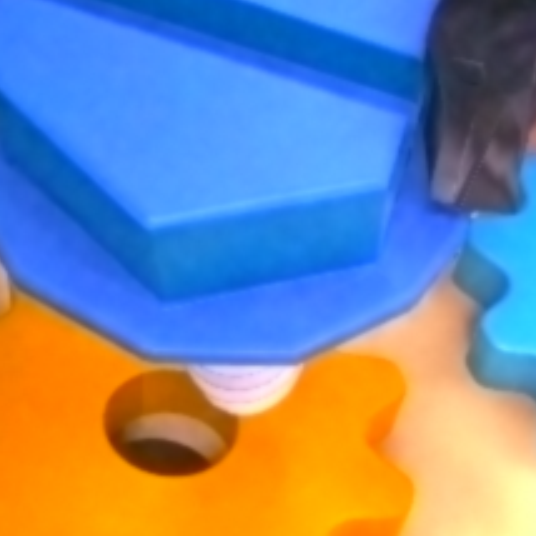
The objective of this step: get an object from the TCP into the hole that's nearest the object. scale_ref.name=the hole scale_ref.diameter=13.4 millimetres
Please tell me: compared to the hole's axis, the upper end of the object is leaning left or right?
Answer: left

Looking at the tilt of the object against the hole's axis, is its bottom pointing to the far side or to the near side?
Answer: far side

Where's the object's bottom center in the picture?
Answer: (247, 365)

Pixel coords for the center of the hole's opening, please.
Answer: (172, 421)

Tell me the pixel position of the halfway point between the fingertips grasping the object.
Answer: (181, 124)

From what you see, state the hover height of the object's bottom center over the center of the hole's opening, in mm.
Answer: 12.7 mm

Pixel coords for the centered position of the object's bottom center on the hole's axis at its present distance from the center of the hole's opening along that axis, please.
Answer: (177, 353)

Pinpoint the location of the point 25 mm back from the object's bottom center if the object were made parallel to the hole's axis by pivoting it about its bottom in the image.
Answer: (271, 201)

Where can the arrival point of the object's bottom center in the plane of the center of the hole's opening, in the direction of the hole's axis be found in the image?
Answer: (237, 431)
